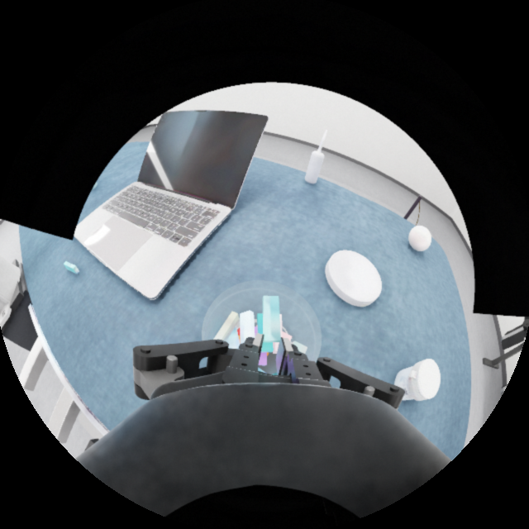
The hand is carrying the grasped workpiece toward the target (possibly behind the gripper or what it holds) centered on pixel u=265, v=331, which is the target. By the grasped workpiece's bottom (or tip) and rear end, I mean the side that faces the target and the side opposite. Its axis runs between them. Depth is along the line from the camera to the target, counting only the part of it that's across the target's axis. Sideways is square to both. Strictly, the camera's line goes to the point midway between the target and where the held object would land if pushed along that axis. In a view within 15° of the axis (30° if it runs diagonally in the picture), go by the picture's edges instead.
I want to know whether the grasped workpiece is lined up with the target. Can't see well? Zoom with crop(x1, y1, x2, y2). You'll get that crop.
crop(220, 280, 320, 380)
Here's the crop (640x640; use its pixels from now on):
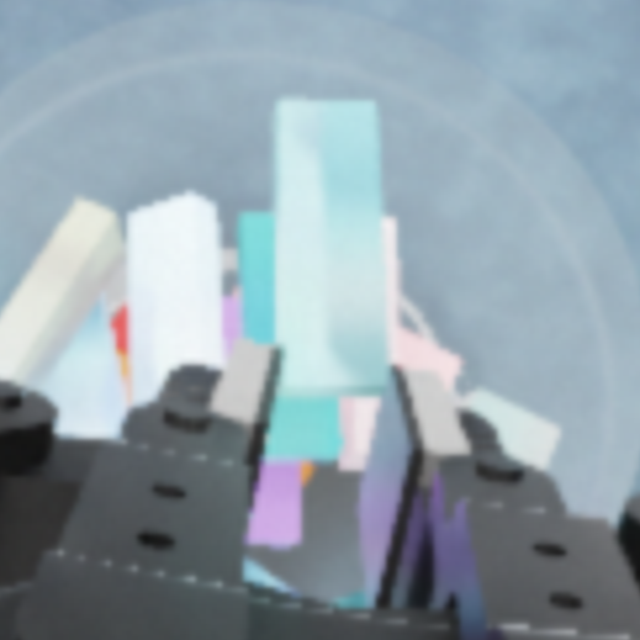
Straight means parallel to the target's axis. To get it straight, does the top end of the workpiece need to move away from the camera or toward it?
Away
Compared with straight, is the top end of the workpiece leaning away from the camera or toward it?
Toward
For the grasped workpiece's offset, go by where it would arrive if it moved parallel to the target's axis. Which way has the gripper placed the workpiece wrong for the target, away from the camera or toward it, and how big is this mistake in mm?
Away from the camera, 2.3 mm.
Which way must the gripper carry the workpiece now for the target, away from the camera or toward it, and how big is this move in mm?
Toward the camera, 2.3 mm.
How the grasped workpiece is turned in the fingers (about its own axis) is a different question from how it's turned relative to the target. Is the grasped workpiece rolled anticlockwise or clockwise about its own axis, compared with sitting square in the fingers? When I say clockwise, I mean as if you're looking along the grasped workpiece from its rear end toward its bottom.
anticlockwise
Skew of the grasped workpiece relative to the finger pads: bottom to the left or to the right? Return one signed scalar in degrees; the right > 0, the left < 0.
-2
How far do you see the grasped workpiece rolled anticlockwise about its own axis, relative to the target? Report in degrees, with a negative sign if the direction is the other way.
-2
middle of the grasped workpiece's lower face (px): (325, 253)
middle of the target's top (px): (290, 329)
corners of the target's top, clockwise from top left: (239, 212), (325, 212), (345, 453), (250, 456)
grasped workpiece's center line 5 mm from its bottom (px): (330, 243)
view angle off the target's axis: 20 deg
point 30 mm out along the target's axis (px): (320, 264)
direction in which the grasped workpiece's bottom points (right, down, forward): [-0.10, 0.55, 0.83]
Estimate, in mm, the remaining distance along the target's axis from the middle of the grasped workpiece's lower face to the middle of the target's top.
Hard to tell from this far: about 11 to 32 mm. A closer look would help.
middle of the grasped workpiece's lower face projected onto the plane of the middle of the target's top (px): (295, 317)
